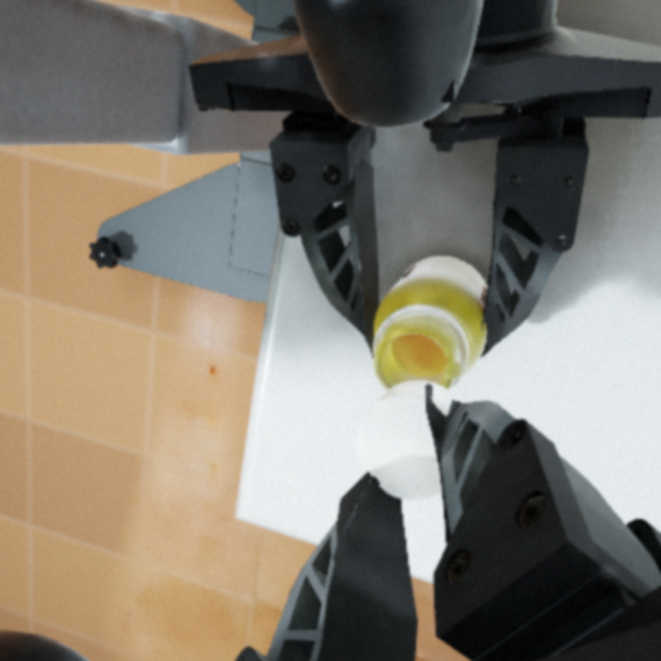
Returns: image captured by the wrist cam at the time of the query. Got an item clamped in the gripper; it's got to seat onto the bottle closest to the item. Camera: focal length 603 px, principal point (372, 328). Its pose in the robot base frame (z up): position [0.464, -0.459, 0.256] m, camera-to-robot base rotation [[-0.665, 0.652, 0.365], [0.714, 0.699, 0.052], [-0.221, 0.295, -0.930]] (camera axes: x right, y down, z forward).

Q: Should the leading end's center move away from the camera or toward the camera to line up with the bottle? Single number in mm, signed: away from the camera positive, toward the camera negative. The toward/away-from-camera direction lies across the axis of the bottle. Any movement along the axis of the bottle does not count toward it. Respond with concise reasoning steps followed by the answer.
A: Leading end at (421, 430), bottle at (416, 367)
Gap along the axis ≈ 10.6 mm
Pushed straight on, it lands at (426, 415)
Its miss has a component of 41.1 px away from the camera
Scale that way ≈ 2.88 px/mm
Offset = 41.1 / 2.88 = 14.3 mm
Answer: -14.3
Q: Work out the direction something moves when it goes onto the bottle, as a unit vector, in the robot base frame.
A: [0.00, 0.00, -1.00]
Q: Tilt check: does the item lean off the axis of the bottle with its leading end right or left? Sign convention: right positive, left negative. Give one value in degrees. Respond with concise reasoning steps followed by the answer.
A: Leading end at (421, 430)
10 mm back along its center line: (413, 441)
If it were straight, that would be at (416, 446)
The difference has a component of 4.6 px left
At about 3.51 px/mm, that's 4.6 / 3.51 = 1.3 mm
Its tail end leans asin(1.3 / 10) = 7° that way, so its leading end points right
Answer: +7
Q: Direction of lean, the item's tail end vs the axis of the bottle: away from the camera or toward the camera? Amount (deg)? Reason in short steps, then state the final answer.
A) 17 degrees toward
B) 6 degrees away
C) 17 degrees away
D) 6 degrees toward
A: Leading end at (421, 430)
10 mm back along its center line: (413, 441)
If it were straight, that would be at (416, 446)
The difference has a component of 3.1 px toward the camera
At about 3.07 px/mm, that's 3.1 / 3.07 = 1.0 mm
Its tail end leans asin(1.0 / 10) = 6° that way, so its leading end points away from the camera
Answer: D
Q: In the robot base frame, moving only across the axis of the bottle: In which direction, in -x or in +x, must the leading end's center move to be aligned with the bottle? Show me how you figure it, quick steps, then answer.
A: Move right ≈ -8.1 mm, along [-0.44, 0.90, 0.00]
Move away from the camera ≈ -14.2 mm, along [0.90, 0.44, 0.00]
x: -8.1 × -0.44 + -14.2 × 0.9 = -9.2 mm
Answer: -x
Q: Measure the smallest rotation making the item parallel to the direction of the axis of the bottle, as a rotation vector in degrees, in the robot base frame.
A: [-9, 2, 0]
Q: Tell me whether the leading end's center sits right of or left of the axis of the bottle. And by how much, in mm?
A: Right, 8.1 mm
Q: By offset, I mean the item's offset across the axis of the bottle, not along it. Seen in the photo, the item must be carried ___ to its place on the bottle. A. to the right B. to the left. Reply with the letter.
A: B
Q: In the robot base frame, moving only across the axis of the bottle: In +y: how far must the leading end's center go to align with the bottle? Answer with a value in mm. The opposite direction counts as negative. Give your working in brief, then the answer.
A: Move right ≈ -8.1 mm, along [-0.44, 0.90, 0.00]
Move away from the camera ≈ -14.2 mm, along [0.90, 0.44, 0.00]
y: -8.1 × 0.9 + -14.2 × 0.44 = -13.5 mm
Answer: -13.5
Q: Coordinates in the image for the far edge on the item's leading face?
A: (403, 474)
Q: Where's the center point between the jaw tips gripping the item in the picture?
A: (416, 426)
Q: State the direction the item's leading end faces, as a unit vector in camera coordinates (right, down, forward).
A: [0.31, -0.16, 0.94]
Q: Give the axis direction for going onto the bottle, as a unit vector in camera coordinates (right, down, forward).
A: [0.22, -0.29, 0.93]
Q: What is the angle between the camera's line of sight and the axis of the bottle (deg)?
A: 23 degrees
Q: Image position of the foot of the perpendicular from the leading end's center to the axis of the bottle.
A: (410, 380)
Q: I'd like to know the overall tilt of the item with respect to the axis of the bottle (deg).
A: 9 degrees
